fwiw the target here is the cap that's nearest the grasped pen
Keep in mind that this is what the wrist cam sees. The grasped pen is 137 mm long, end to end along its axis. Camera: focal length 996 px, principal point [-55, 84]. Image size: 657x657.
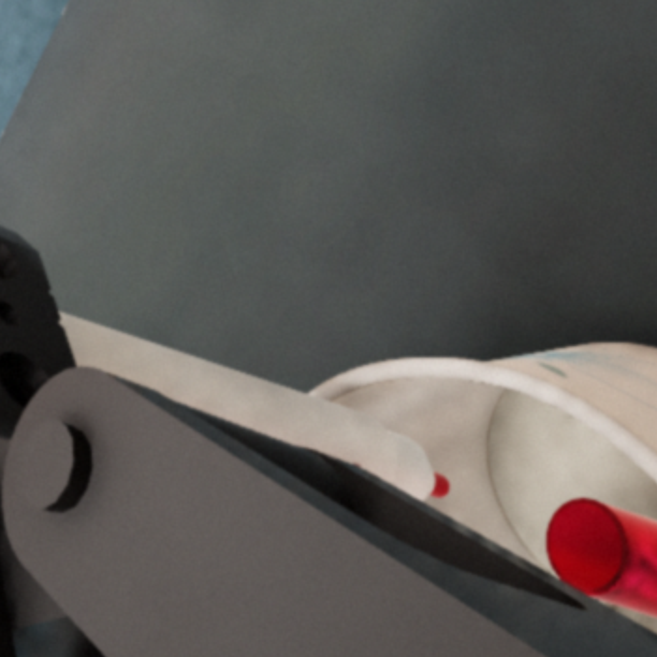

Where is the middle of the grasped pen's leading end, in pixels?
[442, 486]
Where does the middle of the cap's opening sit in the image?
[584, 545]
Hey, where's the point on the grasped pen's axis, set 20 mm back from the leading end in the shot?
[369, 464]
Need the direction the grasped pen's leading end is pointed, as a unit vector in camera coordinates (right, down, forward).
[0.80, 0.36, 0.47]
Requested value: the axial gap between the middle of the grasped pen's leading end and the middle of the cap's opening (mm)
29
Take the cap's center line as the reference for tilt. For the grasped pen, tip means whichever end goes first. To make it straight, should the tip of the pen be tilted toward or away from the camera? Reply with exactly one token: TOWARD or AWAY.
TOWARD
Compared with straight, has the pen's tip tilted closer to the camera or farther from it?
Farther from the camera.
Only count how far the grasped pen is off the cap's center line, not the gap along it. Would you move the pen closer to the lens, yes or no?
Yes
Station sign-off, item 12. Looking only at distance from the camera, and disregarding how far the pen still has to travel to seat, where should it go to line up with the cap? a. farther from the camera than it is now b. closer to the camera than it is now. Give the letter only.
b
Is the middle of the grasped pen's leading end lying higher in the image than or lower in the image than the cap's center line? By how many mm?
2 mm higher
